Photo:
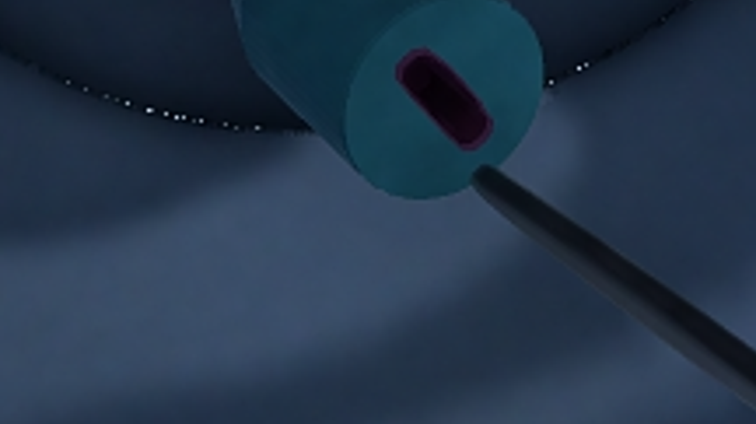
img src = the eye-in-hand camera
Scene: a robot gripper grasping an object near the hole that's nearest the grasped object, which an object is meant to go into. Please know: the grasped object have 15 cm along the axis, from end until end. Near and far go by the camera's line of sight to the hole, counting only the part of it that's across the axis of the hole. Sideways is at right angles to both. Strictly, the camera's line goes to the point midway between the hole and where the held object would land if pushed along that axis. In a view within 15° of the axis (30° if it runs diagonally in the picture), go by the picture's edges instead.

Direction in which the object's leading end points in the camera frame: [-0.59, -0.31, 0.74]
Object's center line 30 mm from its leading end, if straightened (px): (669, 348)
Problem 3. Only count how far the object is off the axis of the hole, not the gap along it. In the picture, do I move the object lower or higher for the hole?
Move it higher in the picture.
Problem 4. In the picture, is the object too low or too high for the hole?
It's too low in the picture.
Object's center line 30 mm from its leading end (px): (681, 324)
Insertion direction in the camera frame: [-0.56, -0.37, 0.74]
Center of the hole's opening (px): (446, 99)
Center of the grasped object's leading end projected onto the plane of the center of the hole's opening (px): (435, 134)
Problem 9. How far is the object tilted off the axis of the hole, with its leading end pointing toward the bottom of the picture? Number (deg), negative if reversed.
+4
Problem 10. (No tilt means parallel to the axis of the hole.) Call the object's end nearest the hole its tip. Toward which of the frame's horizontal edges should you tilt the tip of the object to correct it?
Toward the top edge
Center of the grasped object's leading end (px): (489, 184)
